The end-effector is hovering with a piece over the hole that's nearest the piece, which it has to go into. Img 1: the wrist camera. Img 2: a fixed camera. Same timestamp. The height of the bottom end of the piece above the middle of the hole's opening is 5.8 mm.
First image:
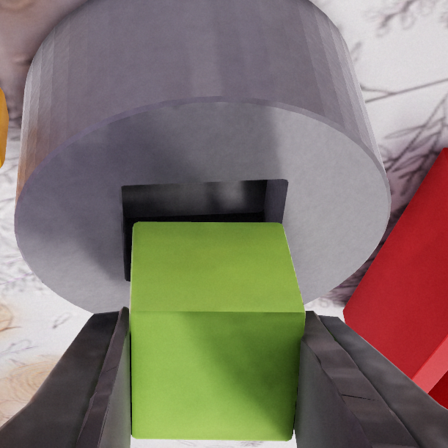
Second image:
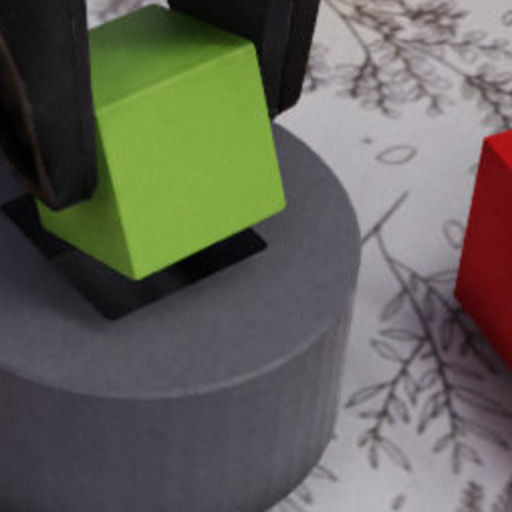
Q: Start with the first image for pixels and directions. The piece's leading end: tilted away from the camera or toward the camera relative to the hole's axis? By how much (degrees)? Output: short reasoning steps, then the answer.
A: If it were straight, the piece would be seen about 56° from end-on
It's seen about 35° from end-on
Its tail end leans 56 - 35 = 21° toward the camera, so its leading end points away from the camera
Answer: away, 21 degrees
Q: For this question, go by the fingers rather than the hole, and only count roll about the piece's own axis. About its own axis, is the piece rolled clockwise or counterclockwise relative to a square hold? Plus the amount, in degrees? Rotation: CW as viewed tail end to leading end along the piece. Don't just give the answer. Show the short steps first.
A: Across its leading end, its midline runs from (133, 281) to (278, 282)
Square in the fingers, that would run from (133, 282) to (278, 281)
So it's rolled about 1° clockwise
Answer: clockwise, 1 degree
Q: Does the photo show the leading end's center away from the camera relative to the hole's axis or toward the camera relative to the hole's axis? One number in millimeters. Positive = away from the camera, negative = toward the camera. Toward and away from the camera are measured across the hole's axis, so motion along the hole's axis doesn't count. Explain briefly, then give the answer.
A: The first image: leading end at (205, 281), hole at (201, 233)
The second image: leading end at (163, 219), hole at (134, 226)
Let g be the gap along the axis, d the offset away from the first image's camera, and s the offset to the right in the first image
s ≈ -0.1 mm
In the first image it looks 8.3 mm out along the axis: 0.8 g + 0.6 d = 8.3
In the second image it looks 1.1 mm out along the axis: 0.73 g - 0.51 d + 0.46 s = 1.1
Solving: g = 5.8 mm, d = 6.1 mm
Answer: 6.1
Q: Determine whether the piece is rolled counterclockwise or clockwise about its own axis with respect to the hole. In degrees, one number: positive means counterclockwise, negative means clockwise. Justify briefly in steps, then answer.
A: Across its leading end, its midline runs from (133, 281) to (278, 282)
Matched to the hole, that would run from (133, 282) to (278, 280)
So it's rolled about 1° clockwise
Answer: -1
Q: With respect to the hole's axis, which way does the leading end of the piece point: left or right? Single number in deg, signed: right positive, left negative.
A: 0
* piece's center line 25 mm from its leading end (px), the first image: (214, 380)
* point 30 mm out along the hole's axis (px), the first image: (217, 394)
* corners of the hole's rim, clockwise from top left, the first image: (118, 185), (289, 178), (273, 276), (124, 281)
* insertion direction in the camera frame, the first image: [-0.02, -0.75, 0.67]
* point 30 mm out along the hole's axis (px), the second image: (141, 58)
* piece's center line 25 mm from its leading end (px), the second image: (125, 52)
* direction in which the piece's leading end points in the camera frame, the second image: [0.15, 0.85, 0.51]
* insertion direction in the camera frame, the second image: [-0.11, 0.69, 0.71]
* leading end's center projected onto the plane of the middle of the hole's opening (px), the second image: (162, 250)
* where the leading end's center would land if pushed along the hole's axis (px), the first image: (202, 254)
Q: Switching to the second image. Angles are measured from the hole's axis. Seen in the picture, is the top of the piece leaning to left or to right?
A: left
